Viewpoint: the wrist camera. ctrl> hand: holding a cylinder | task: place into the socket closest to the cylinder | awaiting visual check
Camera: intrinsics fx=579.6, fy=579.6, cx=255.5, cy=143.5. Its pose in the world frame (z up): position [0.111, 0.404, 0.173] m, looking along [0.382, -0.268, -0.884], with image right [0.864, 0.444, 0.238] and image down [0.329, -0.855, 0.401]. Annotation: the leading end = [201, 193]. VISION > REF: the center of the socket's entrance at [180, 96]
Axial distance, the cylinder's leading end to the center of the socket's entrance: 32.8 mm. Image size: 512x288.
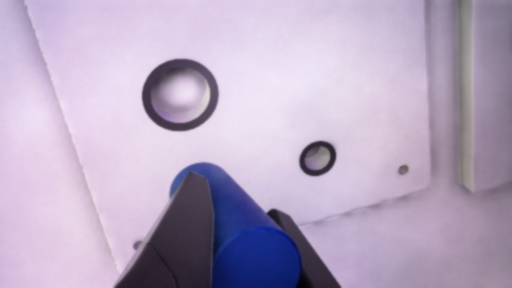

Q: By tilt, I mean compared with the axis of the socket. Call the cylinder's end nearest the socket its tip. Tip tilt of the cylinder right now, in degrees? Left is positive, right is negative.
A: +6°

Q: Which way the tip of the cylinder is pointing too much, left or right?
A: It points too much to the left.

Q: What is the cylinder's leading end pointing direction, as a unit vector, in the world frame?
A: [0.06, -0.21, -0.98]

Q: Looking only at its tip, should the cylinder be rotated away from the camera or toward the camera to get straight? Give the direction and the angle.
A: Toward the camera, 11°

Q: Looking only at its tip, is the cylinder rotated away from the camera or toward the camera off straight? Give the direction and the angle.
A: Away from the camera, 11°

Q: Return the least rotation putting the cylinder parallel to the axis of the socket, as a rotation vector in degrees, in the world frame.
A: [12, 3, 0]

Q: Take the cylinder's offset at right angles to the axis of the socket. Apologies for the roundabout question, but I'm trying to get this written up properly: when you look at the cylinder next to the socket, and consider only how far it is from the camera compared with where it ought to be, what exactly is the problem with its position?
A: It's too far from the camera

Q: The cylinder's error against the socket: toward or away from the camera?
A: Away

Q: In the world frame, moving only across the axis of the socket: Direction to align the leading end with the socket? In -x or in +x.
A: -x

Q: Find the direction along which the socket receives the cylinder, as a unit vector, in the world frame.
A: [0.00, 0.00, -1.00]
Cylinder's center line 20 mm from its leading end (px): [219, 218]
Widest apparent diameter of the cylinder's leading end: 66 px
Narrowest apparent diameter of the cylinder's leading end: 61 px
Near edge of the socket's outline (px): [171, 68]
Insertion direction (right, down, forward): [-0.24, -0.40, 0.88]
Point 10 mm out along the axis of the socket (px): [185, 108]
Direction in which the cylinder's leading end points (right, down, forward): [-0.28, -0.19, 0.94]
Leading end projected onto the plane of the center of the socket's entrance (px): [184, 140]
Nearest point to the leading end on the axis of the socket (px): [198, 141]
